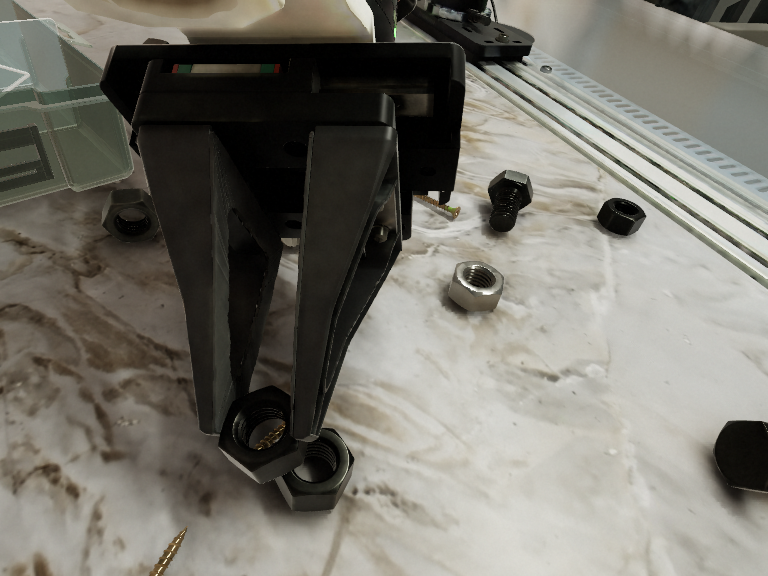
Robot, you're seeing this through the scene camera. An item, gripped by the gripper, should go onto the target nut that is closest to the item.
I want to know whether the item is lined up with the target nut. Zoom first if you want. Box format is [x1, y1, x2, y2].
[90, 250, 410, 570]
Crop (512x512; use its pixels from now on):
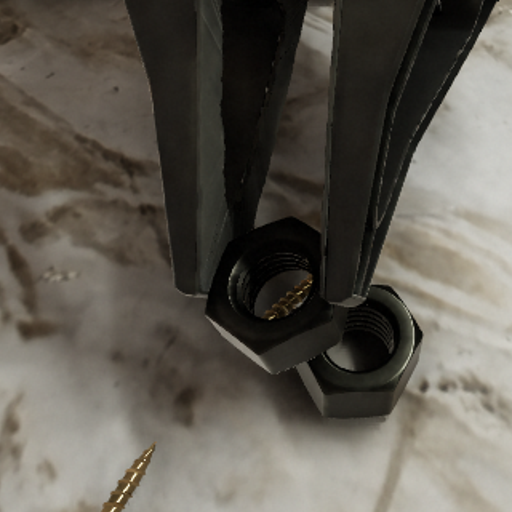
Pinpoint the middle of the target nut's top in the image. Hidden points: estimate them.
(360, 333)
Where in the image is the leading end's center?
(290, 306)
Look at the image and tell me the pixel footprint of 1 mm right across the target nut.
5.6
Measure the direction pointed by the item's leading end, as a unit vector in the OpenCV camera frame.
[0.03, 0.63, 0.77]
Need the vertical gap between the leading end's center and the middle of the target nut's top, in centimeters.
0.7
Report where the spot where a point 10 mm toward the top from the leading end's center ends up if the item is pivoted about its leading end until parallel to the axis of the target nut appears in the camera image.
(288, 276)
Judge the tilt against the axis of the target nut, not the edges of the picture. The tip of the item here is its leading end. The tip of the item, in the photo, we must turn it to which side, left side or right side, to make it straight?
left
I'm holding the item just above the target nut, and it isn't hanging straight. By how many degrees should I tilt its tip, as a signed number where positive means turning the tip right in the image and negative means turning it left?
-10.4°
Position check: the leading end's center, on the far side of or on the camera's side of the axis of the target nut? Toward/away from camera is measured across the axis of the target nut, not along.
Far side
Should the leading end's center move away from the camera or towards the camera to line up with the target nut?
Towards
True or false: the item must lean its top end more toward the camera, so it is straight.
False
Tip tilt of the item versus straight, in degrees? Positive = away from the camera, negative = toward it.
+6.2°
